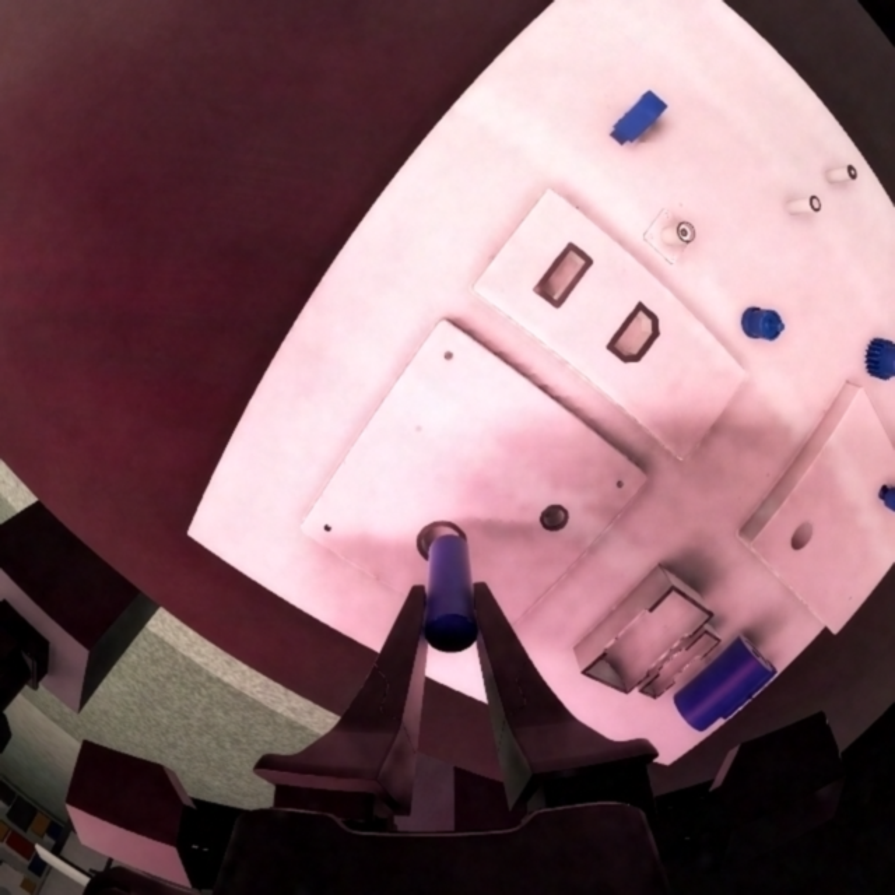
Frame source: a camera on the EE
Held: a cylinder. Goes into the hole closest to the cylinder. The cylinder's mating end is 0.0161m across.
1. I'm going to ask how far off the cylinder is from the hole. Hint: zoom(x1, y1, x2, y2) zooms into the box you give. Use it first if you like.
zoom(370, 470, 560, 660)
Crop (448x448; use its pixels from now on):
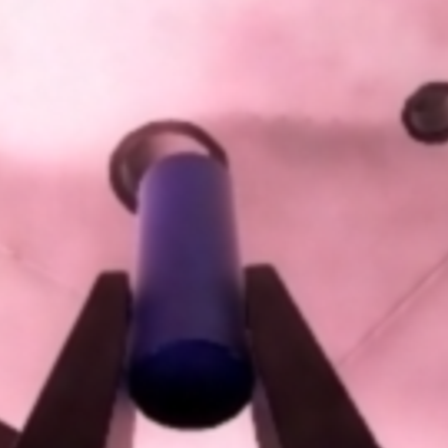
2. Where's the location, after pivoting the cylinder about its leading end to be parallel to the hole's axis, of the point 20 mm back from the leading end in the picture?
(187, 261)
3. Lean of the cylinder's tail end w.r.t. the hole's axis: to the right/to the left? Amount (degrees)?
0°
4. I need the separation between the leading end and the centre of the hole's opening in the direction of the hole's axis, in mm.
17
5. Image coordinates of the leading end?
(187, 192)
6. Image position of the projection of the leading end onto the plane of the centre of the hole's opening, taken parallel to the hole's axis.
(187, 144)
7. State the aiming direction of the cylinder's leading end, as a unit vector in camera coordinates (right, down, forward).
[0.00, -0.30, 0.95]
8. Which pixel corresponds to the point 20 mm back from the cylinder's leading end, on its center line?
(188, 259)
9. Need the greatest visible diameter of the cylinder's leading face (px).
97
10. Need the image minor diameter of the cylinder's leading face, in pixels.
82
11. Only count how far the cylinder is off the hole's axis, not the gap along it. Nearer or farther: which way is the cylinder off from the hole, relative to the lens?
Nearer
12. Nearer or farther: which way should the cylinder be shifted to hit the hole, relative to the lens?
Farther
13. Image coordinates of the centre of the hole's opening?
(168, 173)
